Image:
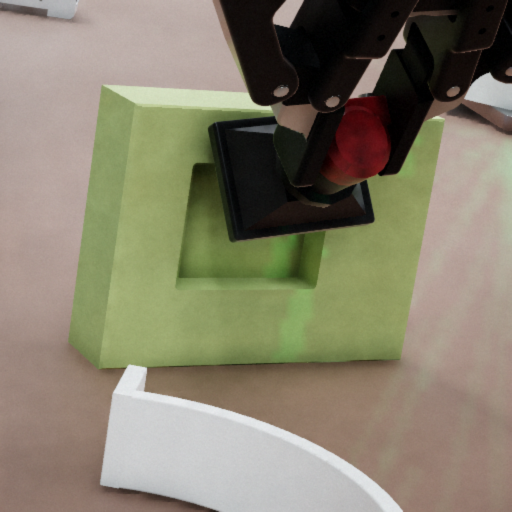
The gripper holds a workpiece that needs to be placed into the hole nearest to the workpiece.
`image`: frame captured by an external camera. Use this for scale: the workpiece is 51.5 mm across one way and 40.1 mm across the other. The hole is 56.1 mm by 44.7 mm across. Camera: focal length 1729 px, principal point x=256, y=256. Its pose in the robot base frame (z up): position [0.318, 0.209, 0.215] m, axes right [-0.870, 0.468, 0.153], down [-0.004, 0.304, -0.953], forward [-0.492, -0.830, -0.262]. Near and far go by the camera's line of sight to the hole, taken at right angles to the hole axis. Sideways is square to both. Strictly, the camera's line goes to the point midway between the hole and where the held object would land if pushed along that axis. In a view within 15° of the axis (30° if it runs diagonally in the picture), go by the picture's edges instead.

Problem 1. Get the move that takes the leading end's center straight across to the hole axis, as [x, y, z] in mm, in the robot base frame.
[0.9, 0.0, -21.9]

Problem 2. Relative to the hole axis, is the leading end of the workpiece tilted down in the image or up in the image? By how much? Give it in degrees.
23 degrees down

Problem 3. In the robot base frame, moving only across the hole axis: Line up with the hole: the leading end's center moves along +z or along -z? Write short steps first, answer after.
Move down in the image ≈ 20.3 mm, along [0.42, 0.00, -0.91]
Move farther from the camera ≈ 8.4 mm, along [-0.91, 0.00, -0.42]
z: 20.3 × -0.91 + 8.4 × -0.42 = -22.0 mm
Answer: -z

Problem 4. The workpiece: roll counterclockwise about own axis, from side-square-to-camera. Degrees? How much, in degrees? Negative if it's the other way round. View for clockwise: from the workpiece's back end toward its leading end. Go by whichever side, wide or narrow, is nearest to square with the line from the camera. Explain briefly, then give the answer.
Across its leading end, its midline runs from x=276, y=119 to x=299, y=234
Square to the camera, that would run from x=256, y=126 to x=319, y=227
So it's rolled about 23° clockwise
Answer: -23

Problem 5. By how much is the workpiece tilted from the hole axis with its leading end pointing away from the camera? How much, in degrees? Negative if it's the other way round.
20

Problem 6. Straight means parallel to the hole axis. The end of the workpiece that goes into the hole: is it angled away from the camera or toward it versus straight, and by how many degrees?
Away from the camera, 20°

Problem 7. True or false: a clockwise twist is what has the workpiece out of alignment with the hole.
False

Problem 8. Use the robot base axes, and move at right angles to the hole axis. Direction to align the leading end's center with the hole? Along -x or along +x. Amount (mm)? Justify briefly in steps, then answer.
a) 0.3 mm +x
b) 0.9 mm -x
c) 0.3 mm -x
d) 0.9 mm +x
Move down in the image ≈ 20.3 mm, along [0.42, 0.00, -0.91]
Move farther from the camera ≈ 8.4 mm, along [-0.91, 0.00, -0.42]
x: 20.3 × 0.42 + 8.4 × -0.91 = 0.9 mm
Answer: d

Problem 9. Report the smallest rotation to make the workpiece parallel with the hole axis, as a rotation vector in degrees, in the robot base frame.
[-29, 0, 8]
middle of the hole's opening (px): x=256, y=228
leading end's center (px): x=287, y=176
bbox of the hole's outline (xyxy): [174, 162, 336, 290]
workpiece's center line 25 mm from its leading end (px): x=317, y=158
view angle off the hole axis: 33 degrees
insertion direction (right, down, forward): [-0.47, -0.30, 0.83]
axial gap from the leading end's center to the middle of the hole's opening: 13.3 mm
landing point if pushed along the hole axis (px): x=268, y=166
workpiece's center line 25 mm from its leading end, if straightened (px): x=325, y=197
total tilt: 30 degrees
